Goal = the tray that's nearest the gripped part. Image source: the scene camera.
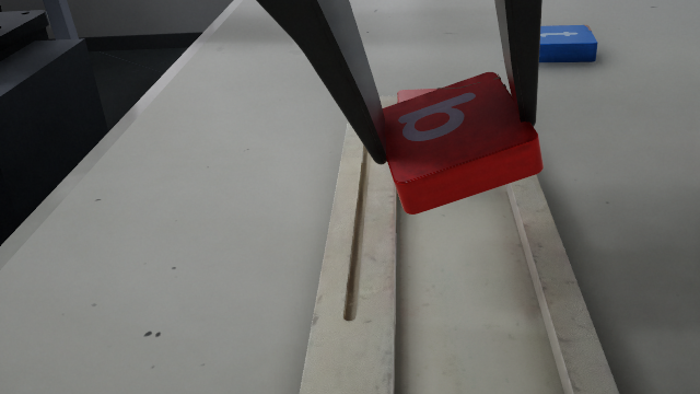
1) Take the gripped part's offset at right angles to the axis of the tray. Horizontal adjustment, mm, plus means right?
1.8 mm
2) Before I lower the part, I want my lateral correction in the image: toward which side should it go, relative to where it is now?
The right.
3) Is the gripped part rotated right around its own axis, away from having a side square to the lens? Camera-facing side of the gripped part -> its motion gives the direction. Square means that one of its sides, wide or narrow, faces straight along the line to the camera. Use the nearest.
Yes
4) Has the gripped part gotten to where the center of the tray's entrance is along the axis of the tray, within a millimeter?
No
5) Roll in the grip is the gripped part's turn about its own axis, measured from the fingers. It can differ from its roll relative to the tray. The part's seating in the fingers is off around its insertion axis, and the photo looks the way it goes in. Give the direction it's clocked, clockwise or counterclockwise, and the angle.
counterclockwise, 9°
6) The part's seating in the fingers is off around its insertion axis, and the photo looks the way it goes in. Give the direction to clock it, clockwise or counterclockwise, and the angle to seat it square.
clockwise, 9°
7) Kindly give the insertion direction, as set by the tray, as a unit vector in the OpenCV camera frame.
[0.06, 0.87, 0.48]
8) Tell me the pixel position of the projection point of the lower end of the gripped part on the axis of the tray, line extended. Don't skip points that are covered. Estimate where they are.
[464, 154]
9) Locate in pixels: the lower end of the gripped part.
[457, 155]
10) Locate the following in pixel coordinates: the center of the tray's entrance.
[462, 256]
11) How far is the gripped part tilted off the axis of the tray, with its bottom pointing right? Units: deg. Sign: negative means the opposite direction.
12
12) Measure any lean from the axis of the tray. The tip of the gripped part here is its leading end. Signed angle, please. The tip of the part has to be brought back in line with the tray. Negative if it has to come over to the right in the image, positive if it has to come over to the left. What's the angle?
12°
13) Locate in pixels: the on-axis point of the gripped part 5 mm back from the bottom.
[452, 138]
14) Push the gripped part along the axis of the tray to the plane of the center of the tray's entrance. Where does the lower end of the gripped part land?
[455, 256]
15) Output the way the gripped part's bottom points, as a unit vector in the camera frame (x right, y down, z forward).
[0.30, 0.74, 0.60]
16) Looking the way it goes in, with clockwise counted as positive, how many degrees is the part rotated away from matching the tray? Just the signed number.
-10
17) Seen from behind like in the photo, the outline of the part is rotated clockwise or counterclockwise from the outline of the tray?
counterclockwise
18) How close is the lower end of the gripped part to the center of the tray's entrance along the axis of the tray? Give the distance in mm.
28.4 mm
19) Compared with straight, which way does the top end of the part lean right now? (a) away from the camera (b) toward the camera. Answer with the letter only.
b
